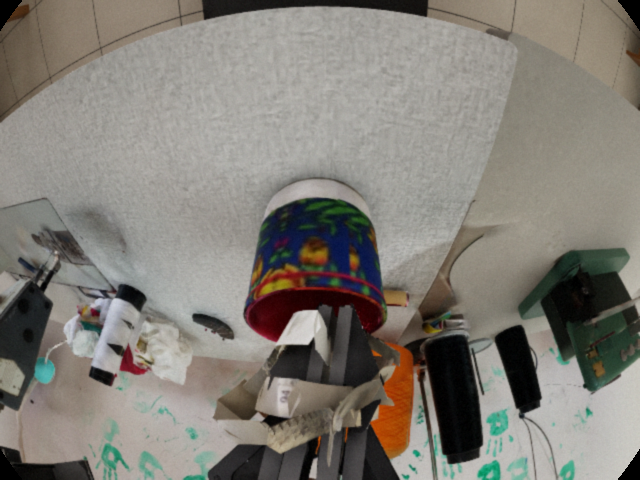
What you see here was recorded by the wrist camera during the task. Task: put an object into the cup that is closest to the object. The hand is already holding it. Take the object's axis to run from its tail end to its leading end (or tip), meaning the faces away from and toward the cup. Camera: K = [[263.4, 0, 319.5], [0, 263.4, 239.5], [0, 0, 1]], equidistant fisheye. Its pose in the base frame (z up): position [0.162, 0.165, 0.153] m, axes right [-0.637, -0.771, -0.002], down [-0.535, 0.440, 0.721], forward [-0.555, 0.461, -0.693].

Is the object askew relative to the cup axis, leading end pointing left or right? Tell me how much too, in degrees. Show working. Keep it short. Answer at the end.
Leading end at [330, 340]
10 mm back along its center line: [331, 359]
If it were straight, that would be at [331, 359]
The difference has a component of 0.0 px right
At about 2.11 px/mm, that's 0.0 / 2.11 = 0.0 mm
Its tail end leans asin(0.0 / 10) = 0° that way
Final answer: 0°
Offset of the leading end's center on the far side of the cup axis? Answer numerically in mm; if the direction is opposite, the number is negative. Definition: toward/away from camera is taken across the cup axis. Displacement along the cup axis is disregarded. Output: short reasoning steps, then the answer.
Leading end at [330, 340], cup at [315, 323]
Gap along the axis ≈ 16.0 mm
Pushed straight in, it lands at [330, 312]
Its miss has a component of 11.0 px toward the camera
Scale that way ≈ 0.82 px/mm
Offset = 11.0 / 0.82 = 13.4 mm
Final answer: -13.4
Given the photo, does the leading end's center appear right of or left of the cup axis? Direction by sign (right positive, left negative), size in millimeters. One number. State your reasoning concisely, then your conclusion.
Leading end at [330, 340], cup at [315, 323]
Gap along the axis ≈ 16.0 mm
Pushed straight in, it lands at [330, 312]
Its miss has a component of 15.0 px right
Scale that way ≈ 1.84 px/mm
Offset = 15.0 / 1.84 = 8.2 mm
Final answer: 8.2
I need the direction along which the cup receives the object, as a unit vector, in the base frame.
[0.00, 0.00, -1.00]
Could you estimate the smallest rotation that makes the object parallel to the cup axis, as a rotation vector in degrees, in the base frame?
[3, 4, 0]
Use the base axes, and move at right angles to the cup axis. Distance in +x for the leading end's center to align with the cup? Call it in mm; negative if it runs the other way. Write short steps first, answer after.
Move right ≈ -8.1 mm, along [-0.63, -0.78, 0.00]
Move away from the camera ≈ 13.4 mm, along [-0.78, 0.63, 0.00]
x: -8.1 × -0.63 + 13.4 × -0.78 = -5.3 mm
Final answer: -5.3
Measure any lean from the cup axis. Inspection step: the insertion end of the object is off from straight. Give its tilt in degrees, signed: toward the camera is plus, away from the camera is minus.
5°
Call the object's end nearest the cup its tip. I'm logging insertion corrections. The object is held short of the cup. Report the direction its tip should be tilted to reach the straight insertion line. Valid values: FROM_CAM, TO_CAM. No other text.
FROM_CAM
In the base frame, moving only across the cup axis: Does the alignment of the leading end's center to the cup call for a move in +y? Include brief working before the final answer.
Move right ≈ -8.1 mm, along [-0.63, -0.78, 0.00]
Move away from the camera ≈ 13.4 mm, along [-0.78, 0.63, 0.00]
y: -8.1 × -0.78 + 13.4 × 0.63 = 14.8 mm
Final answer: yes
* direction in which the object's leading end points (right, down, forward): [0.00, -0.77, 0.63]
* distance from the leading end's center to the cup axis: 15.7 mm
